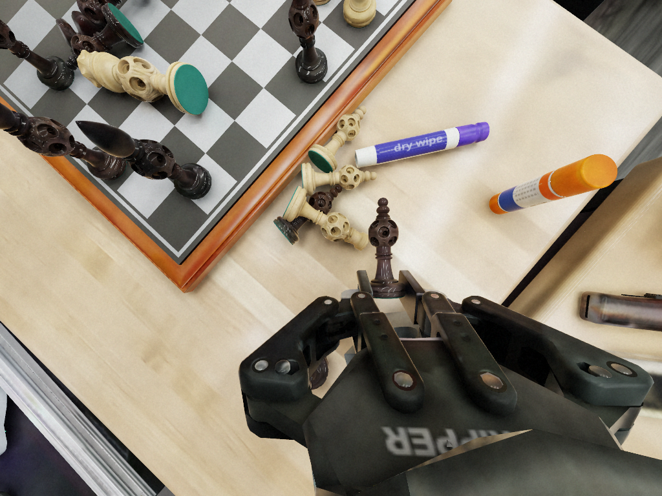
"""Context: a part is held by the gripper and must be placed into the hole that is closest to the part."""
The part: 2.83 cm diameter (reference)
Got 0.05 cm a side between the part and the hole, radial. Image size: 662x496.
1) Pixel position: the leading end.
(384, 295)
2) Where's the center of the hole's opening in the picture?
(395, 335)
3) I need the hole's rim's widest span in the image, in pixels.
45 px
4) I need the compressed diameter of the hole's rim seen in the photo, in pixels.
17 px
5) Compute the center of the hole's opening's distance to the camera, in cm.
16.7 cm
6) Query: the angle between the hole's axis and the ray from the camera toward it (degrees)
68.7°
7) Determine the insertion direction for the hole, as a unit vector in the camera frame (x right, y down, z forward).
[0.27, 0.96, -0.05]
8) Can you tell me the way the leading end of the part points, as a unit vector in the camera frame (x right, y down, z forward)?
[0.02, 1.00, -0.04]
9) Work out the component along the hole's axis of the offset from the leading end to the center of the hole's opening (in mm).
27 mm
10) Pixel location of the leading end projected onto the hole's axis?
(384, 297)
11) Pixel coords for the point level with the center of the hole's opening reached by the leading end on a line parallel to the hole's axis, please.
(395, 332)
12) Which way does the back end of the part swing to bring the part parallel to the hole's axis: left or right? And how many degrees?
Left, 14.3°
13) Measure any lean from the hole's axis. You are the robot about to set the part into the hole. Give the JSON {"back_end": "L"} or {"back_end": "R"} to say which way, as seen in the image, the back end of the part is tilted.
{"back_end": "R"}
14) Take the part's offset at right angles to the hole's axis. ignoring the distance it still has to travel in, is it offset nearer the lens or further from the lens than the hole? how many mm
further from the lens, 5 mm
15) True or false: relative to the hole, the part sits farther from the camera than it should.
True
